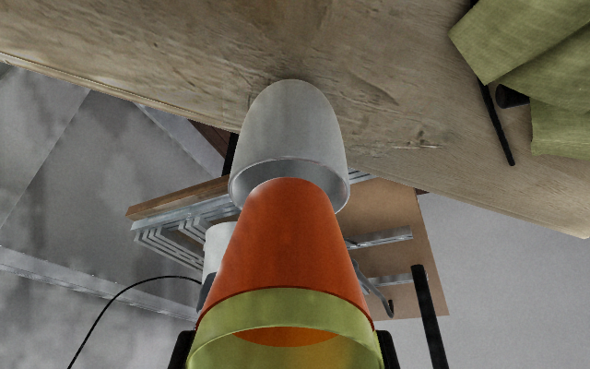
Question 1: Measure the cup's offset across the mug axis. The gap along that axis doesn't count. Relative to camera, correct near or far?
Far

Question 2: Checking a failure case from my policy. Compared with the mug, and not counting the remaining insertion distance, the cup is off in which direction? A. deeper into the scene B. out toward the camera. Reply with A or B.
B

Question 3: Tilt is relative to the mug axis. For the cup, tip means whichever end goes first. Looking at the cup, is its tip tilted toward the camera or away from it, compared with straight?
away

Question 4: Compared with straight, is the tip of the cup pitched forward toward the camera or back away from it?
The tip is pitched back away from the camera.
